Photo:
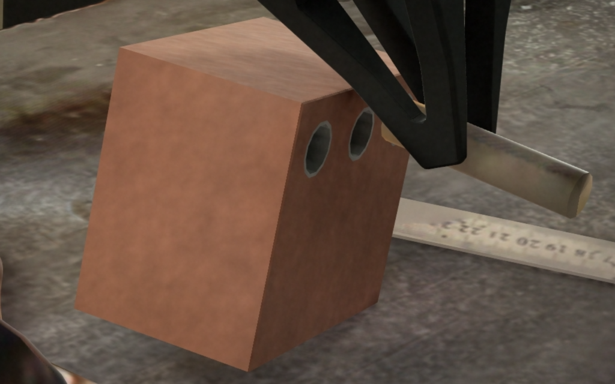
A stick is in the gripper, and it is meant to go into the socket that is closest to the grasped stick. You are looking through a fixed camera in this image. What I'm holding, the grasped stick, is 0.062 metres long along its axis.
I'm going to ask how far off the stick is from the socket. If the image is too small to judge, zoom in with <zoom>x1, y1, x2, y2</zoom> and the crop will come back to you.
<zoom>330, 0, 600, 270</zoom>
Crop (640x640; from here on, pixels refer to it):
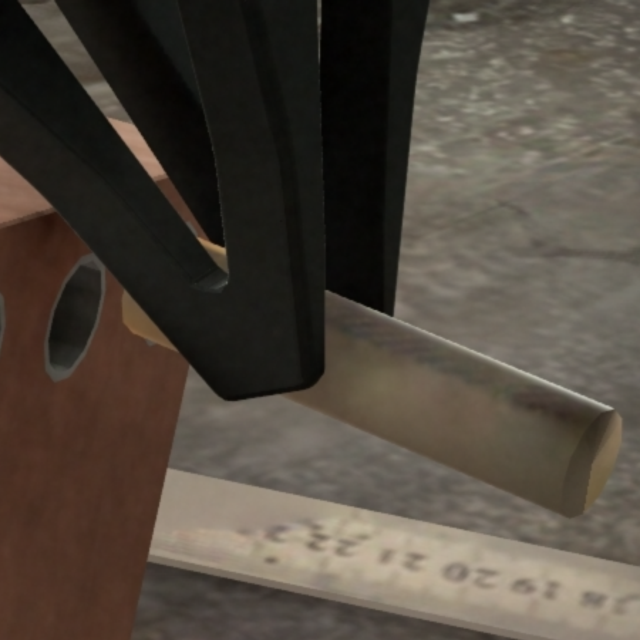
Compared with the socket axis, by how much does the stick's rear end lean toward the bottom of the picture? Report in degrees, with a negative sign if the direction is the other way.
5
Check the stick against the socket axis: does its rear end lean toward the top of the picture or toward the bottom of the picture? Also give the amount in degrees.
5° down
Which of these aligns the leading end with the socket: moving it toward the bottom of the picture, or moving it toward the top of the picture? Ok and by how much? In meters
0.0071 m down
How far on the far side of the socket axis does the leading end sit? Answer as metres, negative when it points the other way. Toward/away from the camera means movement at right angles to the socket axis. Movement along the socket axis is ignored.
-0.0037
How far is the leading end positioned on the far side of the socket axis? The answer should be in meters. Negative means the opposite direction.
-0.0037
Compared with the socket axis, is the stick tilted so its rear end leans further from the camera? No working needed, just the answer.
no
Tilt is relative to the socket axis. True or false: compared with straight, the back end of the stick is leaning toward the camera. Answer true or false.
true
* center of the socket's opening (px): (75, 316)
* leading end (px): (153, 279)
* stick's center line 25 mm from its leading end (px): (325, 351)
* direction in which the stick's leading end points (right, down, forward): [-0.81, -0.36, 0.47]
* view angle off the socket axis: 69°
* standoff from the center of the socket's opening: 0.0098 m
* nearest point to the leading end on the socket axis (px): (146, 338)
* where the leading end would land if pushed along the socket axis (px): (82, 258)
